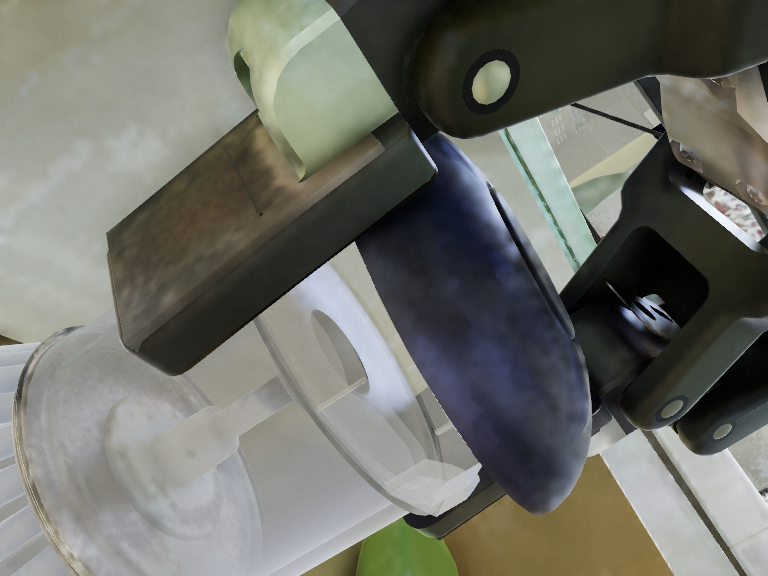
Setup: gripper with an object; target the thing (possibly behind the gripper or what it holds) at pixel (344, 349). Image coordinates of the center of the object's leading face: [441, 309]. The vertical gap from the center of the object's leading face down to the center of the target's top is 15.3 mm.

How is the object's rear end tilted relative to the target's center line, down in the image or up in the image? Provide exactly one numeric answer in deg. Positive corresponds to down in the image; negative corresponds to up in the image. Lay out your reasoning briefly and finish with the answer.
Leading end at [441, 309]
10 mm back along its center line: [506, 276]
If it were straight, that would be at [503, 269]
The difference has a component of 6.9 px down in the image
At about 7.42 px/mm, that's 6.9 / 7.42 = 0.9 mm
Its rear end leans asin(0.9 / 10) = 5° that way, so its leading end points up in the image
Answer: 5

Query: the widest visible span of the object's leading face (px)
448

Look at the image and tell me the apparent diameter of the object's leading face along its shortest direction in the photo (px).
91

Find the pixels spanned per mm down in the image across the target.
6.9

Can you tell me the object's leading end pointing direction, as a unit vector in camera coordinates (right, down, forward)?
[-0.85, 0.46, 0.25]

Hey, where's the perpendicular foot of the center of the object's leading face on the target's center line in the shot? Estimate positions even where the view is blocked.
[432, 291]

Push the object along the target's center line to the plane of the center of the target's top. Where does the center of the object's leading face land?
[351, 367]
